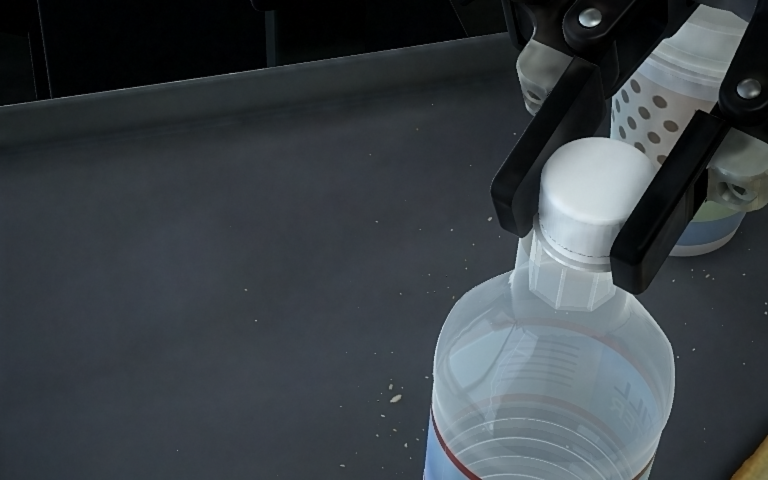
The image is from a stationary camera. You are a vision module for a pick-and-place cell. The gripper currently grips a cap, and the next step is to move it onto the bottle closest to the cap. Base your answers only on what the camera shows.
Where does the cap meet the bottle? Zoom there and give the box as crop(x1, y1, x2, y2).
crop(460, 150, 680, 370)
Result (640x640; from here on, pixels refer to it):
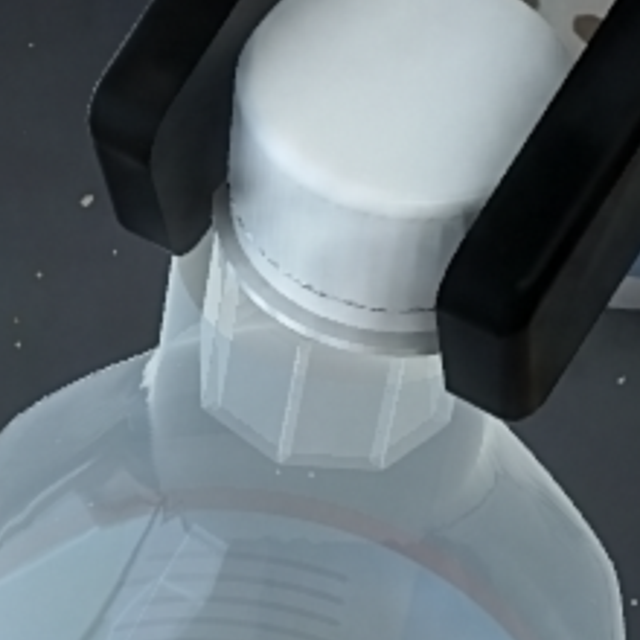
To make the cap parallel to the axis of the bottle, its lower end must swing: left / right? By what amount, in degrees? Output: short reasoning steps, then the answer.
Lower end at [389, 222]
10 mm back along its center line: [401, 135]
If it were straight, that would be at [409, 128]
The difference has a component of 6.4 px left
At about 13.41 px/mm, that's 6.4 / 13.41 = 0.5 mm
Its top leans asin(0.5 / 10) = 3° that way, so its lower end points right
Answer: 3 deg left
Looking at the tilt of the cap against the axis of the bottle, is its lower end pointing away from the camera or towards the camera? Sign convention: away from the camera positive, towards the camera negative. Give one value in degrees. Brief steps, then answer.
Lower end at [389, 222]
10 mm back along its center line: [401, 135]
If it were straight, that would be at [409, 128]
The difference has a component of 7.8 px towards the camera
At about 8.98 px/mm, that's 7.8 / 8.98 = 0.9 mm
Its top leans asin(0.9 / 10) = 5° that way, so its lower end points away from the camera
Answer: 5
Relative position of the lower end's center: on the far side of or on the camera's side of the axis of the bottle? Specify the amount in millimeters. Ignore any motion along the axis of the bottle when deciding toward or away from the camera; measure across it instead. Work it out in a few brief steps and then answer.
Lower end at [389, 222], bottle at [345, 264]
Gap along the axis ≈ 7.9 mm
Pushed straight on, it lands at [375, 293]
Its miss has a component of 22.8 px towards the camera
Scale that way ≈ 8.9 px/mm
Offset = 22.8 / 8.9 = 2.6 mm
Answer: 2.6 mm to the camera's side
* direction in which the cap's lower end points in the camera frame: [0.03, 0.65, 0.76]
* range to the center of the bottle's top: 30.9 cm
